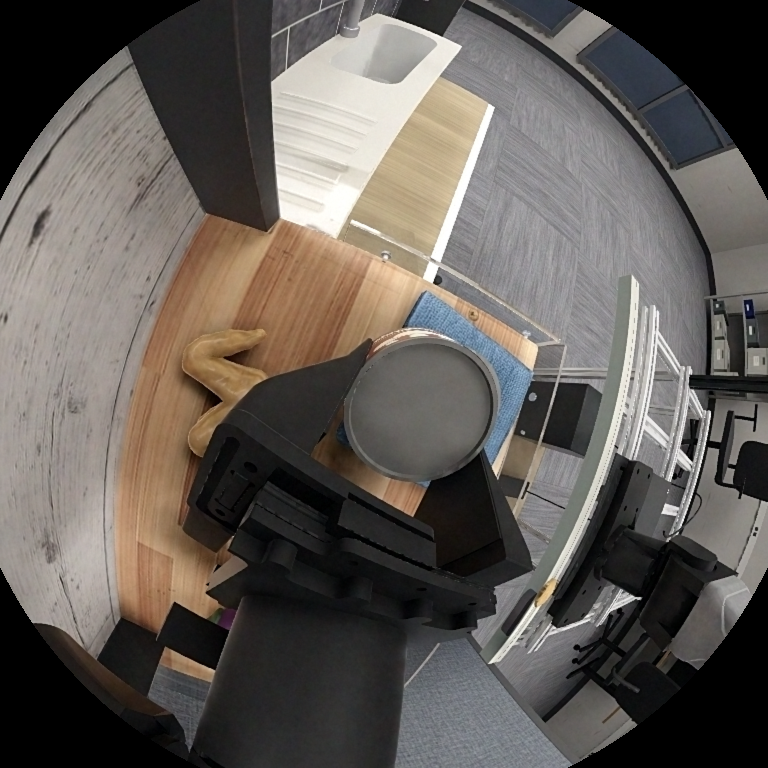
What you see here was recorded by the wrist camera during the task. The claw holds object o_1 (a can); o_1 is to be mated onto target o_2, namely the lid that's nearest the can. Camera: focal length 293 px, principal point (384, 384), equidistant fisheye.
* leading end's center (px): (412, 392)
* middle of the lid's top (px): (460, 400)
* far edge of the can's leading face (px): (470, 405)
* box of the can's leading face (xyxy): [347, 327, 474, 448]
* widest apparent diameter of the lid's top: 106 px
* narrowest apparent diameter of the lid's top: 90 px
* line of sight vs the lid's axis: 31°
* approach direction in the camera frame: [-0.26, -0.04, 0.96]
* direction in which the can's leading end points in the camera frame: [-0.06, -0.31, 0.95]
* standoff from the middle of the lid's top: 12.9 mm
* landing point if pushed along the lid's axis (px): (404, 390)
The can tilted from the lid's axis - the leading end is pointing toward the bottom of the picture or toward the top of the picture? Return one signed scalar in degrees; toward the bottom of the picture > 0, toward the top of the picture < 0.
-18
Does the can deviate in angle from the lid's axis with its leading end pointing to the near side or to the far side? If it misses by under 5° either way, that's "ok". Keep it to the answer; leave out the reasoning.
far side
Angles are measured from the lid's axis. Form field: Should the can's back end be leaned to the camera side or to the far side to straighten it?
The back end should be leaned 9° to the far side.
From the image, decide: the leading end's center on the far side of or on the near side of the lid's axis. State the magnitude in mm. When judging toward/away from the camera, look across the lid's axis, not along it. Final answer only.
35.5 mm to the near side
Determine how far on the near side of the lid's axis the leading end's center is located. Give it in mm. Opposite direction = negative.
35.5
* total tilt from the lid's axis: 19°
